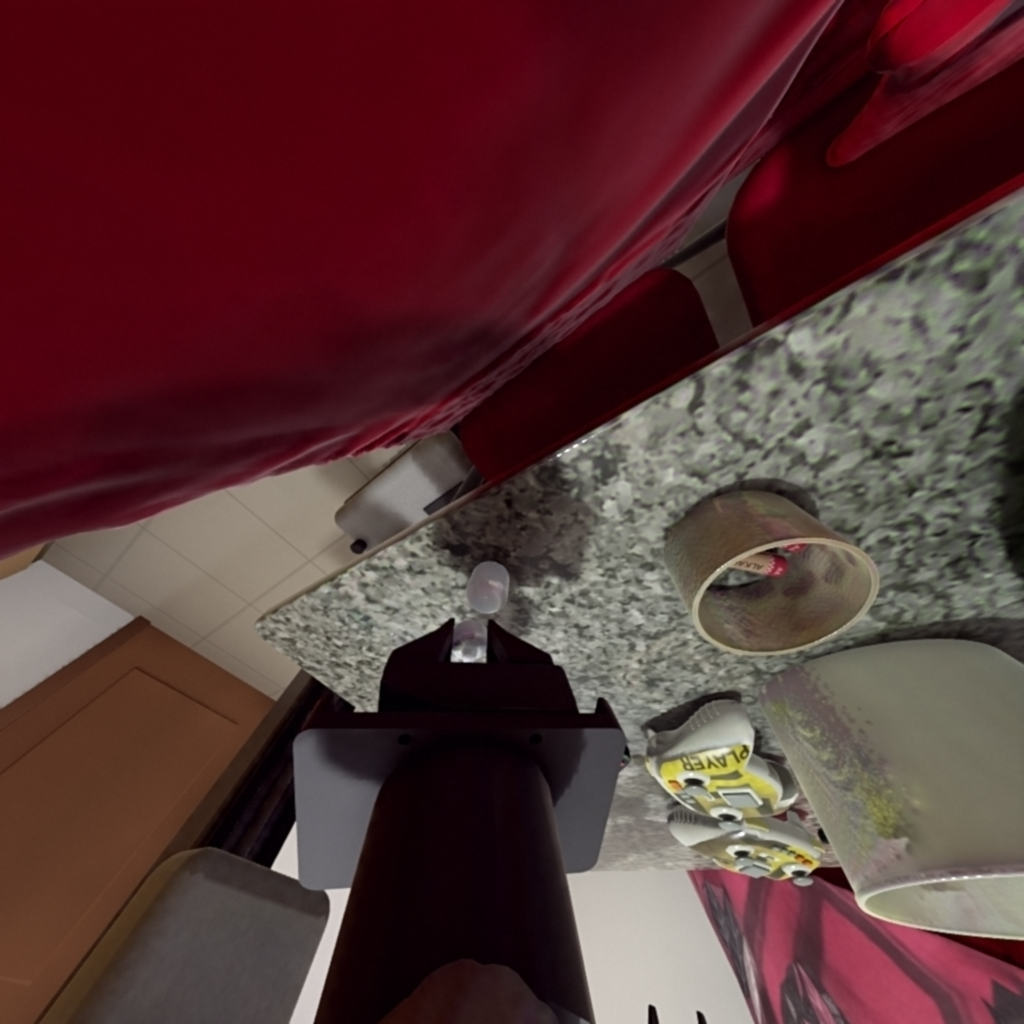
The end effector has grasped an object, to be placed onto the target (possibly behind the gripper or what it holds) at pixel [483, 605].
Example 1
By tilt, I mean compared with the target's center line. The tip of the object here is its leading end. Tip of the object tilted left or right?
Left
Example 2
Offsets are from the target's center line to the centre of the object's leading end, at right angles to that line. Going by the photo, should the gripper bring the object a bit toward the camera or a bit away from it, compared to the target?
A bit toward the camera, 12.5 mm.
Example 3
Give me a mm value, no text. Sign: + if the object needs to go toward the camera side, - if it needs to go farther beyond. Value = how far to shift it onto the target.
12.5
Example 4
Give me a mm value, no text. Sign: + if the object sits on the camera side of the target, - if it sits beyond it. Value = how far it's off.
-12.5
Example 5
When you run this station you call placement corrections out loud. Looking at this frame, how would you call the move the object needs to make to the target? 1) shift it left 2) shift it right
2
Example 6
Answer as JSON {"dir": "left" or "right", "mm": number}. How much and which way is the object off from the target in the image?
{"dir": "left", "mm": 4.2}
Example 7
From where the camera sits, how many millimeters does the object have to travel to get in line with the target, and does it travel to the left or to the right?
4.2 mm, to the right
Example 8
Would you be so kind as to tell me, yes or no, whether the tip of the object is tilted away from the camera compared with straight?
Yes
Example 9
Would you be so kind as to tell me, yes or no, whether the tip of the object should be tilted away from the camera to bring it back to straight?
No
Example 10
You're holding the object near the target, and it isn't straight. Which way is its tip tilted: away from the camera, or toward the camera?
away
